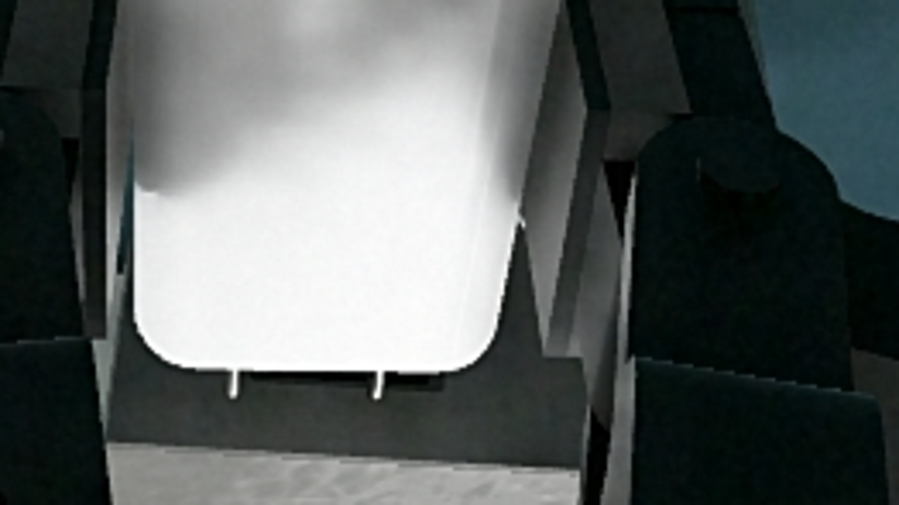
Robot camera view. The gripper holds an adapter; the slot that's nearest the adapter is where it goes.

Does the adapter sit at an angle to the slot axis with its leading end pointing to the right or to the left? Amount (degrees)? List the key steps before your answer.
Leading end at [303, 371]
30 mm back along its center line: [323, 148]
If it were straight, that would be at [316, 147]
The difference has a component of 7.4 px to the right
At about 12.62 px/mm, that's 7.4 / 12.62 = 0.6 mm
Its back end leans asin(0.6 / 30) = 1° that way, so its leading end points to the left
Final answer: Left, 1°

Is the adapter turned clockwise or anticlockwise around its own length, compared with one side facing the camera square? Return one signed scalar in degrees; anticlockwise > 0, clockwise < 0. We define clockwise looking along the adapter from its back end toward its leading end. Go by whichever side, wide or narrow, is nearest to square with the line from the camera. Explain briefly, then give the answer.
Across its leading end, its midline runs from [223, 370] to [382, 372]
Square to the camera, that would run from [224, 363] to [382, 379]
So it's rolled about 6° anticlockwise
Final answer: 6

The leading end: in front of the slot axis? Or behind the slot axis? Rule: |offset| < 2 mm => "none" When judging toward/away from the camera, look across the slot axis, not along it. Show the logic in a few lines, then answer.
Leading end at [303, 371], slot at [348, 348]
Gap along the axis ≈ 1.6 mm
Pushed straight in, it lands at [302, 381]
Its miss has a component of 36.4 px toward the viewer
Scale that way ≈ 9.21 px/mm
Offset = 36.4 / 9.21 = 4.0 mm
Final answer: In front

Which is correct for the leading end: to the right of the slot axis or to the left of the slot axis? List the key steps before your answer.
Leading end at [303, 371], slot at [348, 348]
Gap along the axis ≈ 1.6 mm
Pushed straight in, it lands at [302, 381]
Its miss has a component of 43.0 px to the left
Scale that way ≈ 11.05 px/mm
Offset = 43.0 / 11.05 = 3.9 mm
Final answer: Left
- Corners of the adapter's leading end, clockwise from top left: [223, 340], [380, 342], [384, 402], [223, 400]
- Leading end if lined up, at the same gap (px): [348, 338]
